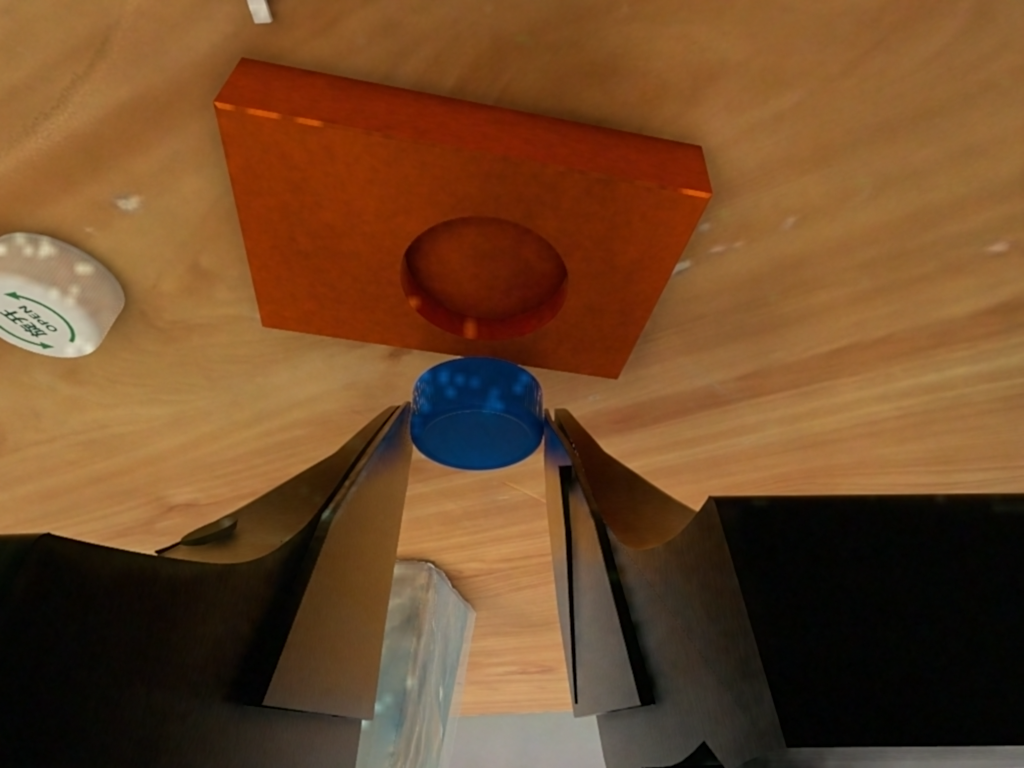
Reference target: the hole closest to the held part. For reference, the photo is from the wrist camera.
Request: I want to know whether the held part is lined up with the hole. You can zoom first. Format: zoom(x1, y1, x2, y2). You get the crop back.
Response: zoom(290, 150, 690, 550)
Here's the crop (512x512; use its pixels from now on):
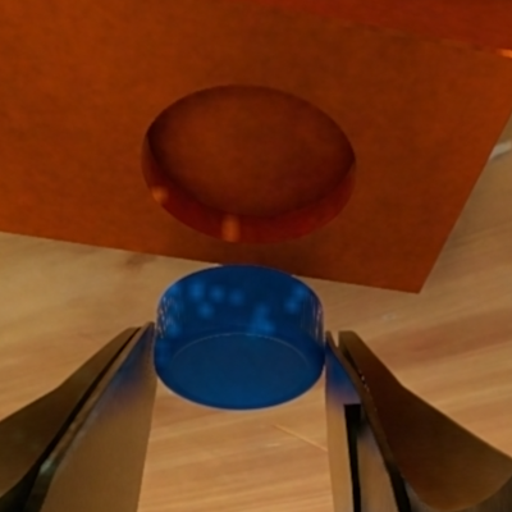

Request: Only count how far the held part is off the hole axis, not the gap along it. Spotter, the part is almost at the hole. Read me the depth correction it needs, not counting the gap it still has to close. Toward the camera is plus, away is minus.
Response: +24 mm

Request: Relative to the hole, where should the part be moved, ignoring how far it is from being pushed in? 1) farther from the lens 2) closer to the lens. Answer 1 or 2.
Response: 2

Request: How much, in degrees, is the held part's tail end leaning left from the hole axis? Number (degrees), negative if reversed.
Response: -4

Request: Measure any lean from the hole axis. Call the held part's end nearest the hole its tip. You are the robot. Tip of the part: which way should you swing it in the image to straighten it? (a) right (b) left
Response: a
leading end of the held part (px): (240, 316)
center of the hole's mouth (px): (248, 172)
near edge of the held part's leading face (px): (246, 264)
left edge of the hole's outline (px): (140, 160)
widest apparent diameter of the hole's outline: 217 px
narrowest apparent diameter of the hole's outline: 158 px
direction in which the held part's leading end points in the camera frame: [-0.02, -0.80, 0.60]
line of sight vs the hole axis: 44 degrees

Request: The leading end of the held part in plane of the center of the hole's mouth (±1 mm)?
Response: no
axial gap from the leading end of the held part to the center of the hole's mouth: 0.012 m
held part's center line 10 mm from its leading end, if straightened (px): (235, 362)
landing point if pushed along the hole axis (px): (245, 263)
